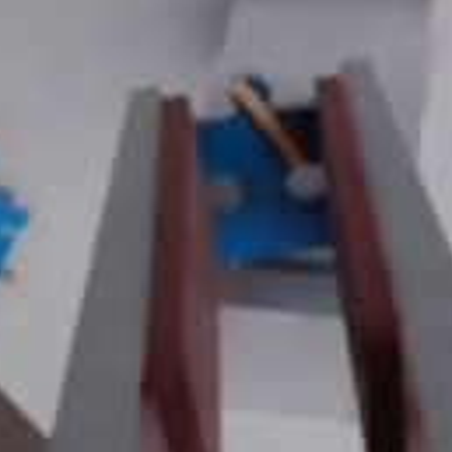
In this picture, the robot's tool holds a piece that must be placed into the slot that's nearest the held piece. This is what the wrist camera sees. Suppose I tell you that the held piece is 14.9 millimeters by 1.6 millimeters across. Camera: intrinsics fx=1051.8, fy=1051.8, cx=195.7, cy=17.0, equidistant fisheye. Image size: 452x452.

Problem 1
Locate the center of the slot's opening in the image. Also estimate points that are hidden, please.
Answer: [295, 265]

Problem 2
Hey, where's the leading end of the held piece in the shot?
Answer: [274, 251]

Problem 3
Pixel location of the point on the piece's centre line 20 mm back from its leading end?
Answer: [253, 111]

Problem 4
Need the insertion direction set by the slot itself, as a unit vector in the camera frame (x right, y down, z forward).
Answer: [0.14, 0.74, 0.66]

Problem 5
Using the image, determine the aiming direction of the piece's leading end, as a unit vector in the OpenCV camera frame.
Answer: [0.15, 0.88, 0.46]

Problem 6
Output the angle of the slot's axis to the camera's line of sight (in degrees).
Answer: 34°

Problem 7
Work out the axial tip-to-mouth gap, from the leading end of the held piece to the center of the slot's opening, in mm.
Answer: 3.8 mm

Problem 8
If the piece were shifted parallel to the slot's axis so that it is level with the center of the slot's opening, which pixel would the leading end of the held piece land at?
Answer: [276, 268]

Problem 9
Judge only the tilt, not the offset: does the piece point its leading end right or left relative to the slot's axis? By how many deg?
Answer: right, 1°

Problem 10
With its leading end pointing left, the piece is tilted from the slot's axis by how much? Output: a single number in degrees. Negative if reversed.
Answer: -1

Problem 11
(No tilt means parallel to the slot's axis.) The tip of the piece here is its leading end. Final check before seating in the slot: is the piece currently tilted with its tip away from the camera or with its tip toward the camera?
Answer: It is tilted with its tip 14° toward the camera.

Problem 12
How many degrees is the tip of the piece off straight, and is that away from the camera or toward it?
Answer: 14°, toward the camera

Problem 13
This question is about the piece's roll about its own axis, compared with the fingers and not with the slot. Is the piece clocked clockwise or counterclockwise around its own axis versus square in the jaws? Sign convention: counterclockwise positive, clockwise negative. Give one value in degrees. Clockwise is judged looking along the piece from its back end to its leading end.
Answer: 0

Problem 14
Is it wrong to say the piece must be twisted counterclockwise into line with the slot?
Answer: Yes

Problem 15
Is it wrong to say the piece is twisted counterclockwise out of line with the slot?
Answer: No

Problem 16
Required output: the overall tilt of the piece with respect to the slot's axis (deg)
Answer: 14°
